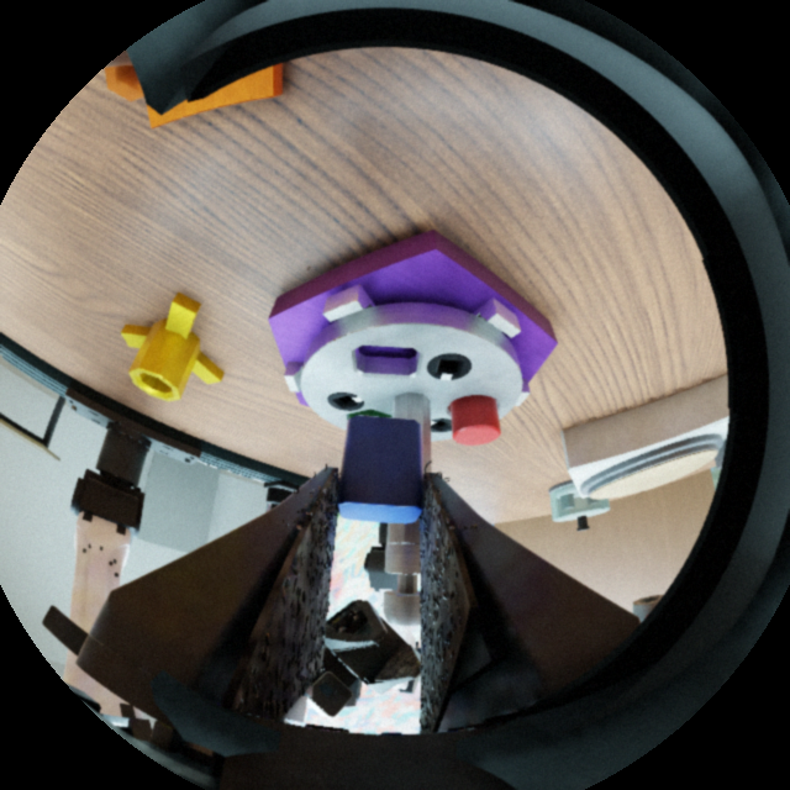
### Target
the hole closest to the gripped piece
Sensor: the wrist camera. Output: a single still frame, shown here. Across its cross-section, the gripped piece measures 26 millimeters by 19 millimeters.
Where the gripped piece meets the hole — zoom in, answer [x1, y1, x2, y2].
[270, 260, 530, 520]
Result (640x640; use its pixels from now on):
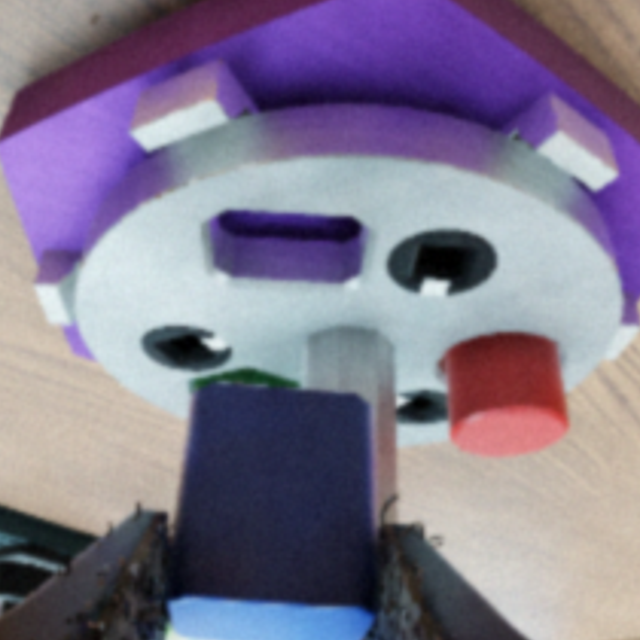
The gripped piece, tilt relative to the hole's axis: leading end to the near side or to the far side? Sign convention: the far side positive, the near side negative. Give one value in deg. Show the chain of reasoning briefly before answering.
If it were straight, the gripped piece would be seen about 66° from end-on
It's seen about 57° from end-on
Its rear end leans 66 - 57 = 9° to the near side, so its leading end points to the far side
=> 9
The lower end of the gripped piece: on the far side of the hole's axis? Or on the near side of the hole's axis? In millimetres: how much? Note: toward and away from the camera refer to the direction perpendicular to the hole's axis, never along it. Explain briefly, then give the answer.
Leading end at [280, 419], hole at [287, 254]
Gap along the axis ≈ 33.0 mm
Pushed straight in, it lands at [290, 241]
Its miss has a component of 12.6 px to the near side
Scale that way ≈ 3.47 px/mm
Offset = 12.6 / 3.47 = 3.6 mm
=> 3.6 mm to the near side
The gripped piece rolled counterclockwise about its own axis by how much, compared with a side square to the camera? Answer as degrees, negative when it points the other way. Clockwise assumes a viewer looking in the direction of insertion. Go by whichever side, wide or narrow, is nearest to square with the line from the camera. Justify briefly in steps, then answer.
Across its leading end, its midline runs from [192, 412] to [367, 426]
Square to the camera, that would run from [193, 414] to [367, 424]
So it's rolled about 2° clockwise
=> -2
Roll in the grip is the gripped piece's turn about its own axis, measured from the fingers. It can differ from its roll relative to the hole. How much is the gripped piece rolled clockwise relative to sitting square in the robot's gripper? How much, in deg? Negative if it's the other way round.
2
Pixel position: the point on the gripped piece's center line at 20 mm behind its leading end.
[273, 544]
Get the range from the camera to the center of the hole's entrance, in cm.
13.0 cm
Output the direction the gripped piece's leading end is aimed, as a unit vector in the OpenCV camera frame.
[0.02, -0.77, 0.64]
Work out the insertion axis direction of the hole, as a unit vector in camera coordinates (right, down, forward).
[0.03, -0.86, 0.51]
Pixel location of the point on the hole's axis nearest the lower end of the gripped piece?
[277, 429]
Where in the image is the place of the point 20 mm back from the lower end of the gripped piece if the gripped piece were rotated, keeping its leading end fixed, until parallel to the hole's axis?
[273, 551]
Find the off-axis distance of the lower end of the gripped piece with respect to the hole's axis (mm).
3.6
